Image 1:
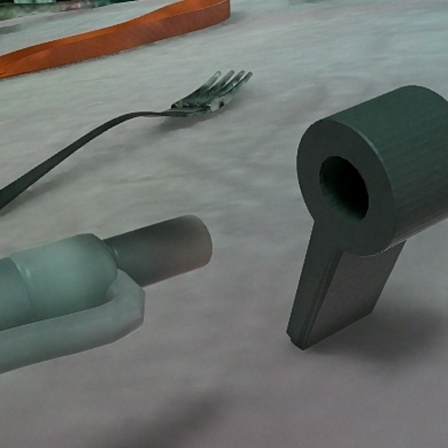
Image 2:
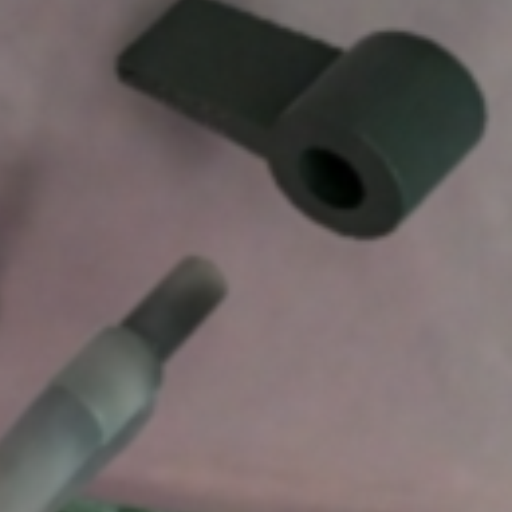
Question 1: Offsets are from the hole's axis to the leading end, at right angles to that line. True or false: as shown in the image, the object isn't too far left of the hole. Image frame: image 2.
False
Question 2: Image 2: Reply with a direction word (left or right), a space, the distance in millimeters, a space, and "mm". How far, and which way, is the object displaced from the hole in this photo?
left 3.9 mm
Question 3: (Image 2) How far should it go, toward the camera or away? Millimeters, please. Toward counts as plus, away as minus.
-3.5 mm
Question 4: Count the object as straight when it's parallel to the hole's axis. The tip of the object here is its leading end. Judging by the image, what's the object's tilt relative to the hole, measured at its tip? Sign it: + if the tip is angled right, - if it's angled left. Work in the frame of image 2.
-3°
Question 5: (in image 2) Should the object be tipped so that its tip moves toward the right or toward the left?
Its tip should move toward the right.
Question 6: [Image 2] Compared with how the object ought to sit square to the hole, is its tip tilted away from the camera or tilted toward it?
Away from the camera
